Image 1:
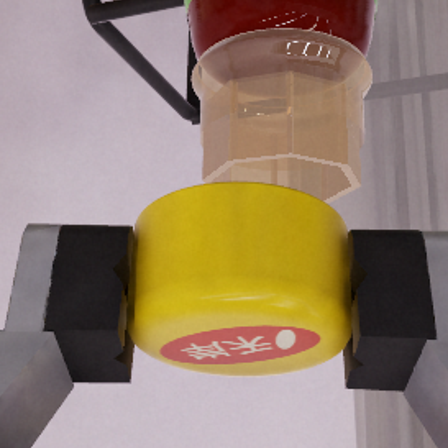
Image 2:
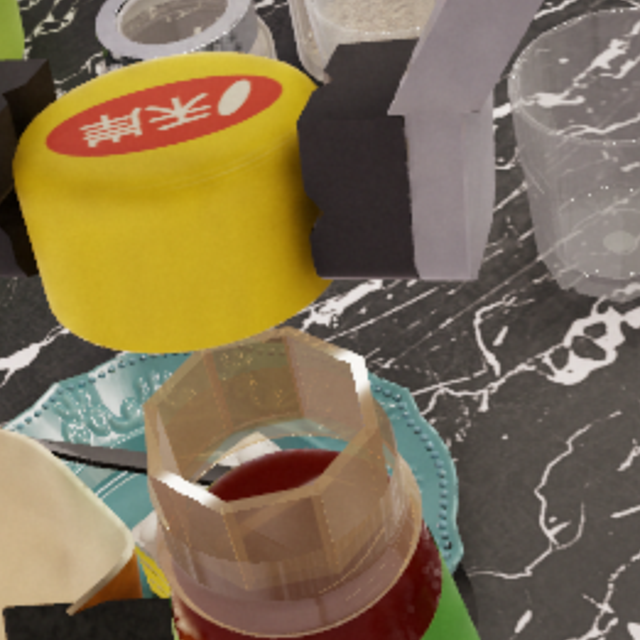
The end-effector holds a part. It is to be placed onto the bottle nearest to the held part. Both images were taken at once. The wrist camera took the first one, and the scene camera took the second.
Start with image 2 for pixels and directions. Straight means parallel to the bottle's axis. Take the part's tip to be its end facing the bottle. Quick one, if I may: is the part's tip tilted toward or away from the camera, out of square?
Toward

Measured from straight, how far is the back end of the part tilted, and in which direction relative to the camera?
10°, away from the camera

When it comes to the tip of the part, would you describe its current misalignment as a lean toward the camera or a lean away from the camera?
Toward

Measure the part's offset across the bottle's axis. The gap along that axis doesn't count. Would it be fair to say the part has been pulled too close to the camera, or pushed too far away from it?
pushed

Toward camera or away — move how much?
11.8 mm toward the camera.

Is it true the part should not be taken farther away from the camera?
Yes

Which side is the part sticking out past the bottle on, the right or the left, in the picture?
left

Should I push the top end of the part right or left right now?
Left

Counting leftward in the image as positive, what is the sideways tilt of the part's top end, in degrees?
-4°

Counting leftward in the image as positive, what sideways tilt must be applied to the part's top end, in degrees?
4°
